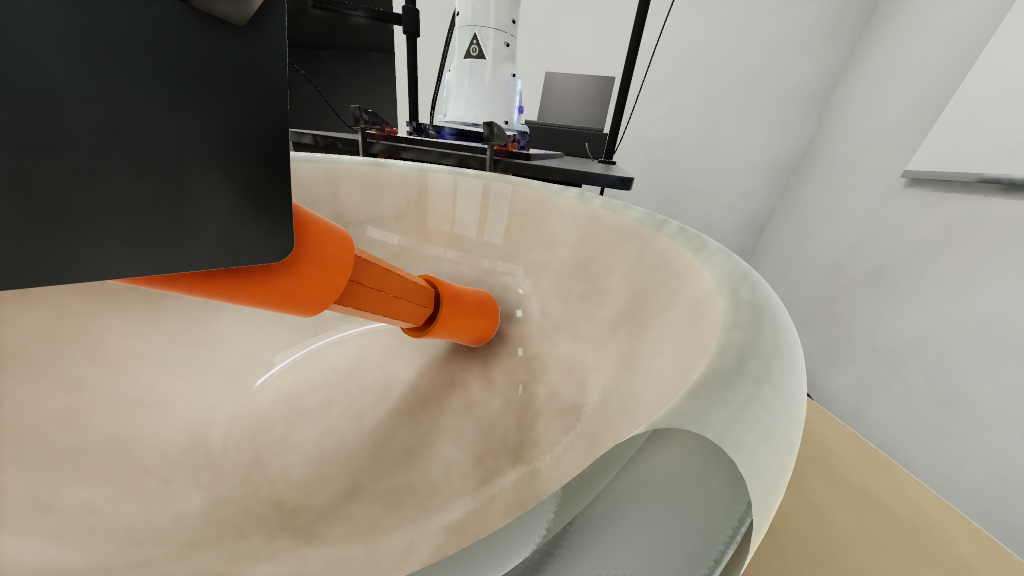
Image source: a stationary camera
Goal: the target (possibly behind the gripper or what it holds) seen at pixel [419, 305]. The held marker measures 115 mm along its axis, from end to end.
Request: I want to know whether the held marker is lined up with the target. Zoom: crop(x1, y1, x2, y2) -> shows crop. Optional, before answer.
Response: crop(240, 160, 500, 420)
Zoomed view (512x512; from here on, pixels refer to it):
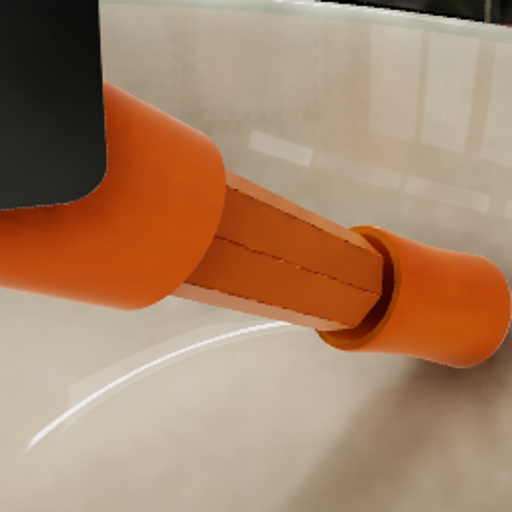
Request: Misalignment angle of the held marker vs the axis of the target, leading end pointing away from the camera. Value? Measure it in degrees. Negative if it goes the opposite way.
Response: 6
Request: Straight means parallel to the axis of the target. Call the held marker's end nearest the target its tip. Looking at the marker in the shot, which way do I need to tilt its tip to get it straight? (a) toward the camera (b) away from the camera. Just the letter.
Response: a
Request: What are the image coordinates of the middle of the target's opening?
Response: (352, 286)
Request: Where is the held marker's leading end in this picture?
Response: (342, 282)
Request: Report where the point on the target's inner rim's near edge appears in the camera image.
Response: (393, 295)
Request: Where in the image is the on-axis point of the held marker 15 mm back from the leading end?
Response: (254, 251)
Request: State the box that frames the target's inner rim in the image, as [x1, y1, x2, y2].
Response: [313, 233, 394, 341]
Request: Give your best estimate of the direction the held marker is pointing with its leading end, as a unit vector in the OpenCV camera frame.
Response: [0.36, 0.28, 0.89]
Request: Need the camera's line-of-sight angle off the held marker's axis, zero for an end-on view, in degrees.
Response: 42
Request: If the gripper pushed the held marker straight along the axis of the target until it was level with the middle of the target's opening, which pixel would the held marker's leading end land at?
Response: (352, 285)
